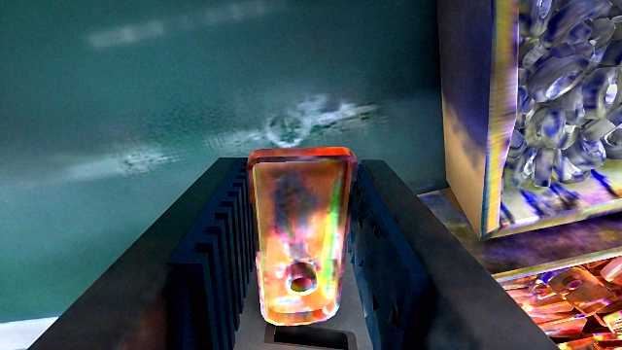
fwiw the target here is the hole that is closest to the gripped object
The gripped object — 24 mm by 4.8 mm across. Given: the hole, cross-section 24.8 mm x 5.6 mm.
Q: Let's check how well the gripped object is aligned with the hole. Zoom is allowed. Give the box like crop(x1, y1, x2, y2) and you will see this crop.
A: crop(170, 60, 460, 350)
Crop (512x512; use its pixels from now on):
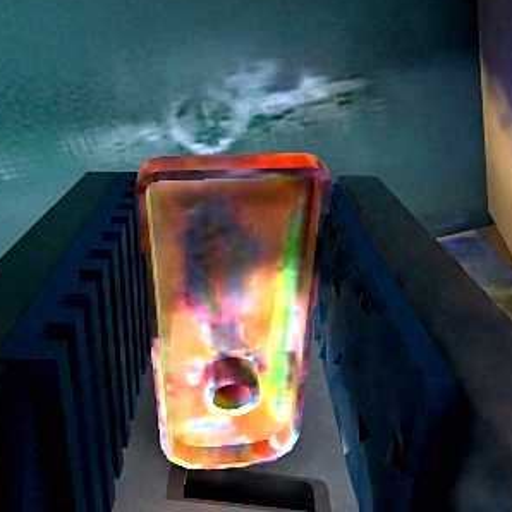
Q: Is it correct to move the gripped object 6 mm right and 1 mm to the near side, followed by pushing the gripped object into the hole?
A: Not yet. Swing the gripped object's tail end 9° right and 3° to the far side, pivoting on its leading end. Twist it 6° clockwise, as seen from its tail end. Then make that move, and slide it straight in.
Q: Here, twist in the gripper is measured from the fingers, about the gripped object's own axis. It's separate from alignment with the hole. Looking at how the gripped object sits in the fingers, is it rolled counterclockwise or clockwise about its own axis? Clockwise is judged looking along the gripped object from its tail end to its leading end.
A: Counterclockwise
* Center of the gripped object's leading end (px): [229, 454]
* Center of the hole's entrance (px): [250, 489]
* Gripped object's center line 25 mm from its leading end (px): [231, 364]
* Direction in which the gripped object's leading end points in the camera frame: [-0.03, 0.84, 0.54]
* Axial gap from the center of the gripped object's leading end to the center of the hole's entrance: 5 mm
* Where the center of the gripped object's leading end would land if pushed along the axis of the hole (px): [224, 471]
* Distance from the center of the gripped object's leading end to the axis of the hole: 6 mm
